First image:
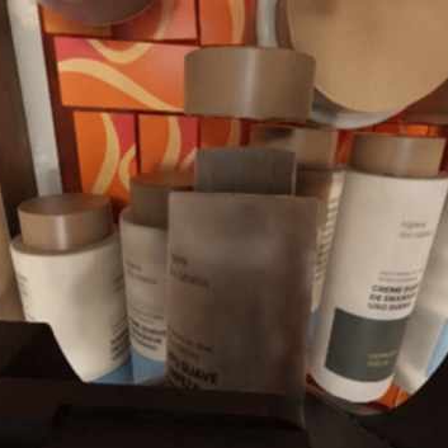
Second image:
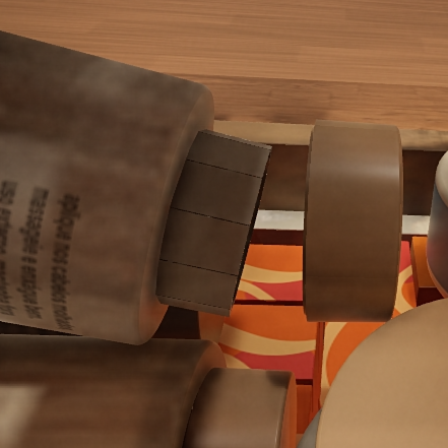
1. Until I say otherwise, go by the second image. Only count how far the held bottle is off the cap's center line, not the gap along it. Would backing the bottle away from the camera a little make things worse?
Yes
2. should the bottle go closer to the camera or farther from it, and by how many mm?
closer to the camera, 0.8 mm
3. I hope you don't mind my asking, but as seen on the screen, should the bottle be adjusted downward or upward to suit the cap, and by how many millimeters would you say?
Upward, 2.8 mm
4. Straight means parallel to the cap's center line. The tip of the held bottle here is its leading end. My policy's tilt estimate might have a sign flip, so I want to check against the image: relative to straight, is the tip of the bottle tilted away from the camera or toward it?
The tip is tilted away from the camera.
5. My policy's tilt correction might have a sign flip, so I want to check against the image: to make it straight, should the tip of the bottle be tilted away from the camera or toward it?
The tip should be tilted toward the camera.
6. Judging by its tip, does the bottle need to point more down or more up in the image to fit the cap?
up
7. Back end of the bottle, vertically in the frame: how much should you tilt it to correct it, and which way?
11°, down
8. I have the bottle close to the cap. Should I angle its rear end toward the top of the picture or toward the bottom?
Bottom
